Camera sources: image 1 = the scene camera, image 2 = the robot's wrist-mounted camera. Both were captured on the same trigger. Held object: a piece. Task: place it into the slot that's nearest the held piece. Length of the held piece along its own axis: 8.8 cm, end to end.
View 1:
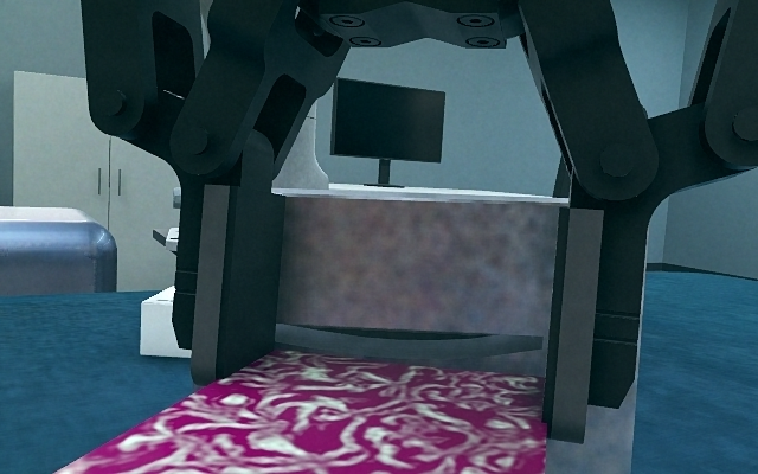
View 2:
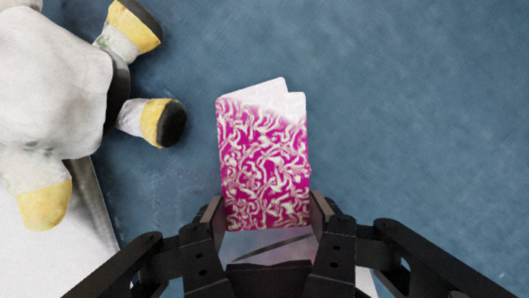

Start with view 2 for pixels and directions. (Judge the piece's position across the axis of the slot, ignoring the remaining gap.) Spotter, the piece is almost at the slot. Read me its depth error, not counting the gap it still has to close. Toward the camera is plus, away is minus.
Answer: -0.8 mm
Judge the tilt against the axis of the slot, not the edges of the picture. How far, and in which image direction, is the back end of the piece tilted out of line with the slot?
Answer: 15° to the right
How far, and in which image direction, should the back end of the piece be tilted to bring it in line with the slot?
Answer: 15° to the left
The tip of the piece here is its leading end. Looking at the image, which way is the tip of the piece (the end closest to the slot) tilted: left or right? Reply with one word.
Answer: left
